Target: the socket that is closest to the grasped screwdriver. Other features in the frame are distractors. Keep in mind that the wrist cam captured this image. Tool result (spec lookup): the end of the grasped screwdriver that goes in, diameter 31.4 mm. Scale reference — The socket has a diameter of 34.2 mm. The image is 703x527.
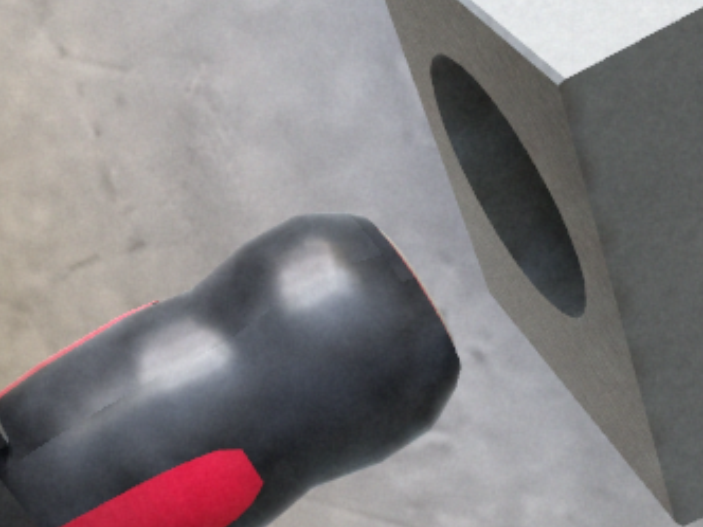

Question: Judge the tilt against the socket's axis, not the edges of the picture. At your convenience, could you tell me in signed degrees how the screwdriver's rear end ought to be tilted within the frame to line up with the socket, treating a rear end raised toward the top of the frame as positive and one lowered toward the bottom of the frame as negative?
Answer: +4°
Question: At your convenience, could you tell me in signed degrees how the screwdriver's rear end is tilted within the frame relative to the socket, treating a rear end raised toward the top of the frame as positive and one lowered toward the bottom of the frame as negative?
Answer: -4°
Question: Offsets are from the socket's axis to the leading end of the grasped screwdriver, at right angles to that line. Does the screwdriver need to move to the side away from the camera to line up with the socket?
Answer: No
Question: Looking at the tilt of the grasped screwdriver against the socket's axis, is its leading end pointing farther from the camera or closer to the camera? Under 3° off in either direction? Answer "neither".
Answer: neither
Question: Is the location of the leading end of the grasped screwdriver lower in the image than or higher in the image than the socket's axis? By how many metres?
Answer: Lower, 0.0058 m
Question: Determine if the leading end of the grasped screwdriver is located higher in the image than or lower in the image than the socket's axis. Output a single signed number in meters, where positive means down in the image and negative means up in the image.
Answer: +0.0058
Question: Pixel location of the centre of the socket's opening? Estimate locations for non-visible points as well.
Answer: [504, 187]
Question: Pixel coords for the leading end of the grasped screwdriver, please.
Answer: [416, 288]
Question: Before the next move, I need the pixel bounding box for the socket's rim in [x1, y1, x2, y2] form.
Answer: [430, 54, 585, 317]
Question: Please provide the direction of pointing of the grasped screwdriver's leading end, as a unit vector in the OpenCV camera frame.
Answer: [0.84, -0.52, -0.12]
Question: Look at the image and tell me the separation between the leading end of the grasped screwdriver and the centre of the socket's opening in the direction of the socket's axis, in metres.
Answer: 0.0137 m
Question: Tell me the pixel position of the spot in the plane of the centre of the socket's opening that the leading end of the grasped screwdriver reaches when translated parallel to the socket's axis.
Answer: [523, 234]
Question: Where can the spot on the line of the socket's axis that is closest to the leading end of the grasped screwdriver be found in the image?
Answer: [396, 243]
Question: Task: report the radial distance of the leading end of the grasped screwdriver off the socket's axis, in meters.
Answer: 0.0066 m
